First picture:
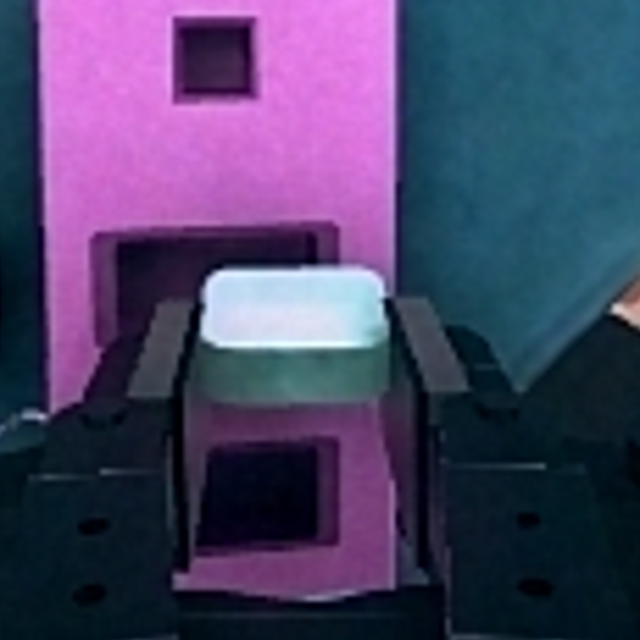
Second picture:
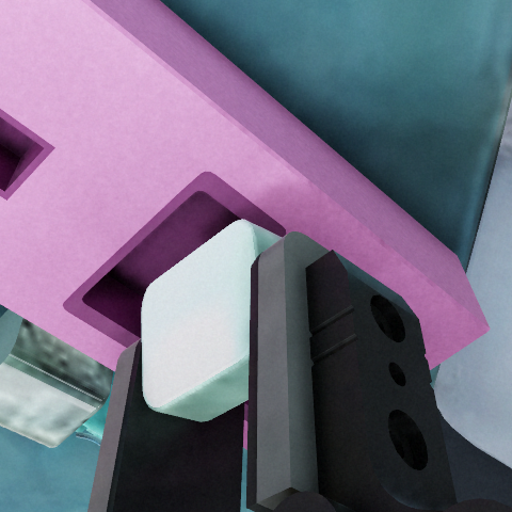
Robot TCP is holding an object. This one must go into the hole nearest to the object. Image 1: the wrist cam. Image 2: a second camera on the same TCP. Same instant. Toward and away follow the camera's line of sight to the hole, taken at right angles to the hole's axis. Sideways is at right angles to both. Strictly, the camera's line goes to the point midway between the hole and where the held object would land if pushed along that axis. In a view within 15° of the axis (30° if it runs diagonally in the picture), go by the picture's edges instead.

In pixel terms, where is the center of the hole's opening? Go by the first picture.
(218, 284)

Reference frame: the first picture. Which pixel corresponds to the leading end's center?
(293, 296)

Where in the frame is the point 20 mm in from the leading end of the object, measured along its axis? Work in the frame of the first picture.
(294, 367)

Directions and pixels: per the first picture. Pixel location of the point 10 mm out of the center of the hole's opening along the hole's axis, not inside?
(225, 300)

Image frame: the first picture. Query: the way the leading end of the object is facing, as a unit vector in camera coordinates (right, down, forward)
[0.03, -0.33, 0.94]

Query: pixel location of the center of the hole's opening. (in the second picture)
(170, 270)

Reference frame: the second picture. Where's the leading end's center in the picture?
(213, 264)

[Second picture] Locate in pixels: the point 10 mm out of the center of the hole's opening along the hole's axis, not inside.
(166, 309)

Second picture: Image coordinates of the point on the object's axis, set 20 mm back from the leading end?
(221, 382)

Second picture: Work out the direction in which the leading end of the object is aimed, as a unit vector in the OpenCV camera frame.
[-0.08, -0.74, 0.67]

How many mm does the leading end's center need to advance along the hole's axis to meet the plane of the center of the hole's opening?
7.7 mm

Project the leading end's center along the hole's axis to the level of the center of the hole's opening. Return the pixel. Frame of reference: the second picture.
(213, 235)

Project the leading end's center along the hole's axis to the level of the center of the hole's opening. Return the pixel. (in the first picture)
(284, 283)

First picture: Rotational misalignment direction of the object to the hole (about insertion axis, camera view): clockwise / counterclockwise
counterclockwise

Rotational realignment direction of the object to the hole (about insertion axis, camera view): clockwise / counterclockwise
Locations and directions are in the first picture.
clockwise

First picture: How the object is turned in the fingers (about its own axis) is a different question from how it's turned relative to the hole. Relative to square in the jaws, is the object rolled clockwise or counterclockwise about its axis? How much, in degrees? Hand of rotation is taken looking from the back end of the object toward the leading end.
0°

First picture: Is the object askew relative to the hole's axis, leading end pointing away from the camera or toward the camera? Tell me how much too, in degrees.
toward, 8°

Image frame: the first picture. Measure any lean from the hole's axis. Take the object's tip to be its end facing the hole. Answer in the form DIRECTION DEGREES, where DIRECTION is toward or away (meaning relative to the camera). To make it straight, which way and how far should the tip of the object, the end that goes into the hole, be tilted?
away 8

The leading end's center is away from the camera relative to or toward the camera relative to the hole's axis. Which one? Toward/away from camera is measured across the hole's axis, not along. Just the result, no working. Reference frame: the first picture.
away

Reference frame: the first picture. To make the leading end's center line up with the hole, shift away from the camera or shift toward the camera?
toward

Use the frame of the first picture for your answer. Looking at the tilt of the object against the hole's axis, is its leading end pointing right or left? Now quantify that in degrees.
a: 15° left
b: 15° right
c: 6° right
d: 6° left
b

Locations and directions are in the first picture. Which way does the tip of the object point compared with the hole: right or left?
Right

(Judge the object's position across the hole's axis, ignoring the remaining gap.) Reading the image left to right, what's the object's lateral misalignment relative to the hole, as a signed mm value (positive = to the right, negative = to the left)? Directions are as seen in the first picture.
+9.3 mm

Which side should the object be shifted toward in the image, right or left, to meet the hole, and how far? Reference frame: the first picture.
Left, 9.3 mm

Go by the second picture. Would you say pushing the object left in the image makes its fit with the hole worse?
No

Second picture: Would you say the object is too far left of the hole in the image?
No
